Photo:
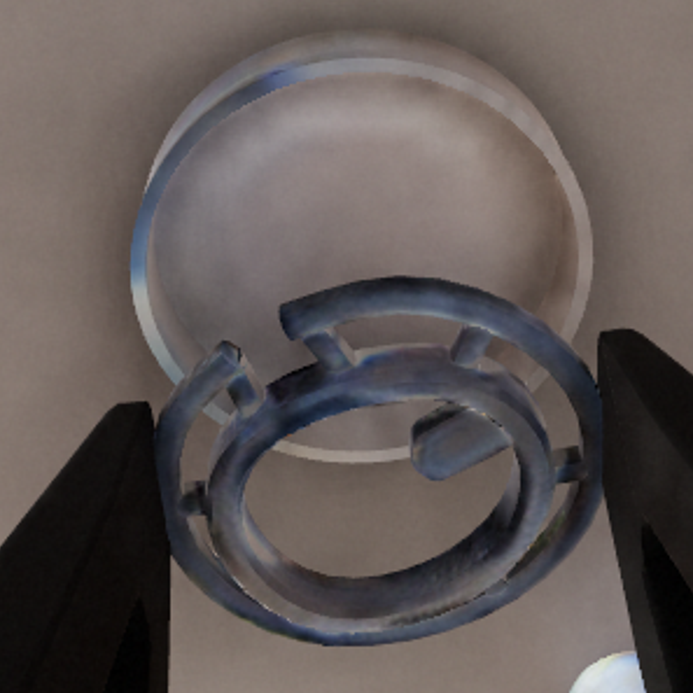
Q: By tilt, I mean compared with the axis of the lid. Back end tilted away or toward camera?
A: away

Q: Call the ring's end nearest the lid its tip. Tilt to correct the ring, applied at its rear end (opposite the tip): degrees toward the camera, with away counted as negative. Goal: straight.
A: 6.5°

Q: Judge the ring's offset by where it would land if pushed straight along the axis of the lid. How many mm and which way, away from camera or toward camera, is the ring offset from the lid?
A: 1.9 mm away from the camera.

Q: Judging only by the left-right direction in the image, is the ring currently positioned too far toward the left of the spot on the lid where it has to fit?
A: Yes

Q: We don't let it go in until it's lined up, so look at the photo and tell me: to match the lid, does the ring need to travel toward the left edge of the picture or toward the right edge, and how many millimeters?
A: Toward the right edge, 0.7 mm
